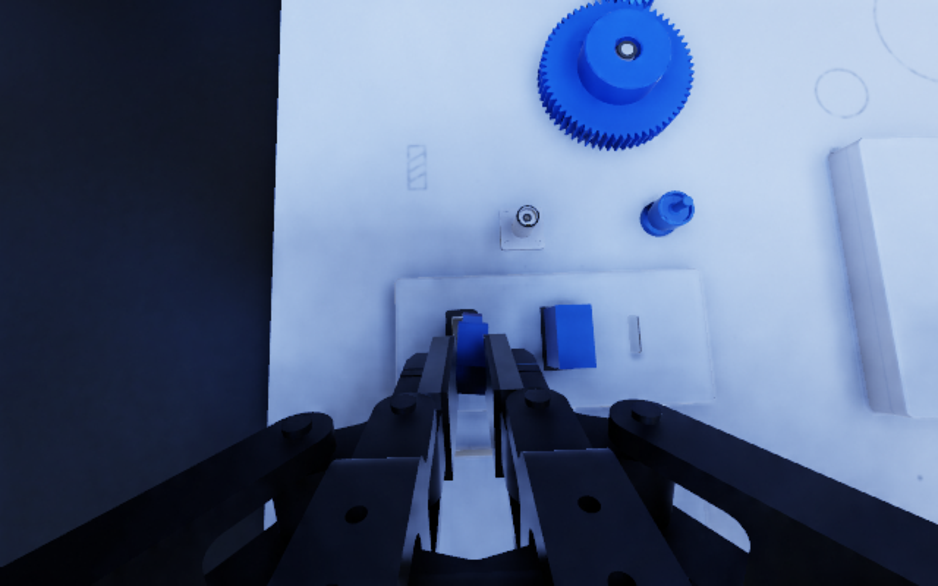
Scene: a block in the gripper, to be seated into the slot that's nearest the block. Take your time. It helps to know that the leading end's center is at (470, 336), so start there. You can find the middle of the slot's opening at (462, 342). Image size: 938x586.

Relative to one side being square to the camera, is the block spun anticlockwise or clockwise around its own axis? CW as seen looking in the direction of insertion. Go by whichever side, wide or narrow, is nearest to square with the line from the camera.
clockwise

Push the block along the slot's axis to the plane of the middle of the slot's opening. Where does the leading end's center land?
(470, 337)

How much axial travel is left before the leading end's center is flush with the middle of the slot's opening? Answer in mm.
Hard to tell from nearly end-on: about 3 to 18 mm. A look from the side would help.

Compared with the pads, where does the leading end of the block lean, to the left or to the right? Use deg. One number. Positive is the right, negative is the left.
1

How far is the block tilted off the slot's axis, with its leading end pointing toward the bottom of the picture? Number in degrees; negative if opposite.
-29

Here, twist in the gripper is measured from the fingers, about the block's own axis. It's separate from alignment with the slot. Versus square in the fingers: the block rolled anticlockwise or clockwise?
clockwise

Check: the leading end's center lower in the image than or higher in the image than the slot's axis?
higher

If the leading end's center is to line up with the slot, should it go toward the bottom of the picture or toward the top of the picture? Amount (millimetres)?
2.0 mm down

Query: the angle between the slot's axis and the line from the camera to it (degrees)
1

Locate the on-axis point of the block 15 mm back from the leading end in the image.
(470, 359)

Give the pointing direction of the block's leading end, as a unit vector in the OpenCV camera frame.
[0.00, -0.38, 0.93]

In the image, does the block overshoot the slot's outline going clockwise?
Yes.

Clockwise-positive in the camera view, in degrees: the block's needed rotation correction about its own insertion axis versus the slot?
-6°
